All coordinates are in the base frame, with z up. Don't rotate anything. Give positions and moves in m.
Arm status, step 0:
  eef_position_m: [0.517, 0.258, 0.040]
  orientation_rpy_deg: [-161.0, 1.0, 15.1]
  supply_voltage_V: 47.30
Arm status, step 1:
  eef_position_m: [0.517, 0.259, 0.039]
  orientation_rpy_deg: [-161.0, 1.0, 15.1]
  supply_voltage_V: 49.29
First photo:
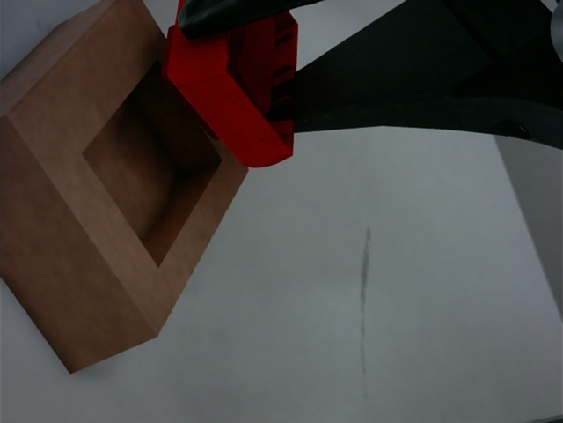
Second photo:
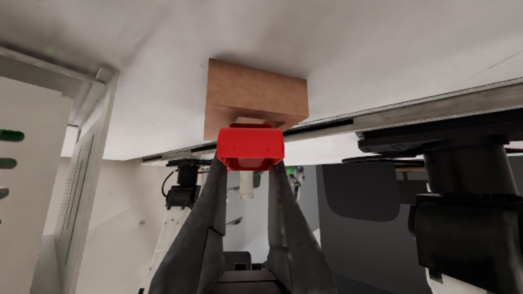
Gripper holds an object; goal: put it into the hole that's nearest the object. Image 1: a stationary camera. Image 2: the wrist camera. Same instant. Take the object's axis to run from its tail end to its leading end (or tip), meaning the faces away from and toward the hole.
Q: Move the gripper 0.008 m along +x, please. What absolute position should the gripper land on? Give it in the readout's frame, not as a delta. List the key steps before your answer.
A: Now at [0.517, 0.259, 0.039]
Move by [0.008, 0.000, 0.000]
x: 0.517 + 0.008 = 0.525
y: 0.259 + 0.000 = 0.259
z: 0.039 + 0.000 = 0.039
=> [0.525, 0.259, 0.039]

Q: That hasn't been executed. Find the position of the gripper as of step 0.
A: [0.517, 0.258, 0.040]

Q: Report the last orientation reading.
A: [-161.0, 1.0, 15.1]
